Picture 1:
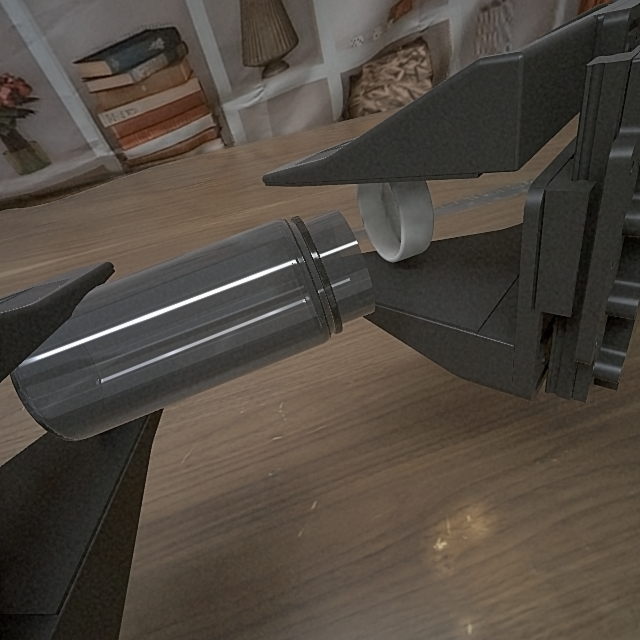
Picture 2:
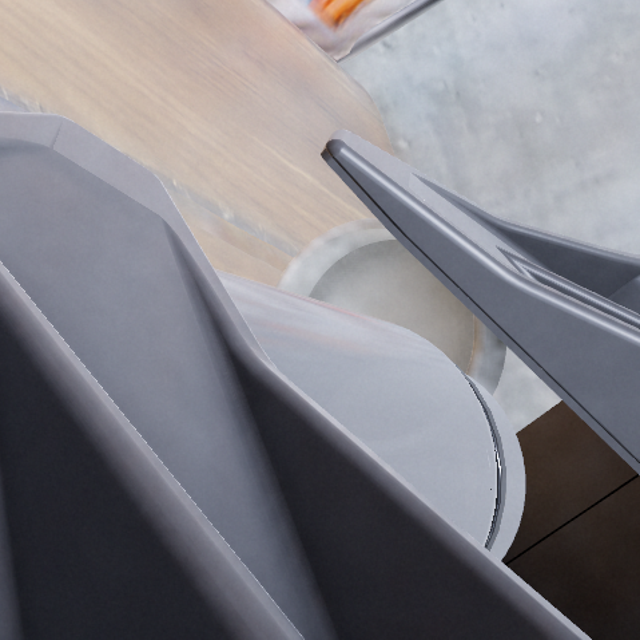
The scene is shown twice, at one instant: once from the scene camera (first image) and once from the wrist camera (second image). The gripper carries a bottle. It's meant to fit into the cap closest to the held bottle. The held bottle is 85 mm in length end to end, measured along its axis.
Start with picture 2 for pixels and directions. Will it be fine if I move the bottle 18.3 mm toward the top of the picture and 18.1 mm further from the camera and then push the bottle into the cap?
Not yet. Swing the bottle's back end 6 deg nearer to the camera, pivoting on its leading end. Then make that move, and guide it straight in.
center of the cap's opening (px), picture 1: (377, 212)
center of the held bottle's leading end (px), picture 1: (352, 262)
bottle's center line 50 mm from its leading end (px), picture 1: (182, 328)
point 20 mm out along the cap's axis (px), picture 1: (322, 230)
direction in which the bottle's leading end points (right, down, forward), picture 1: [0.93, -0.37, 0.07]
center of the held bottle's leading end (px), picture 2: (407, 478)
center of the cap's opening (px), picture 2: (367, 332)
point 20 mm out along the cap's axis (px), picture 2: (308, 313)
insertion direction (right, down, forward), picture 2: [0.57, 0.18, 0.80]
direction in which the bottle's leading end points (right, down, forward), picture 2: [0.64, 0.19, 0.74]
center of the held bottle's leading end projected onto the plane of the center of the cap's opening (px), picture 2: (460, 482)
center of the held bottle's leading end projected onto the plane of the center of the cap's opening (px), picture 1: (416, 239)
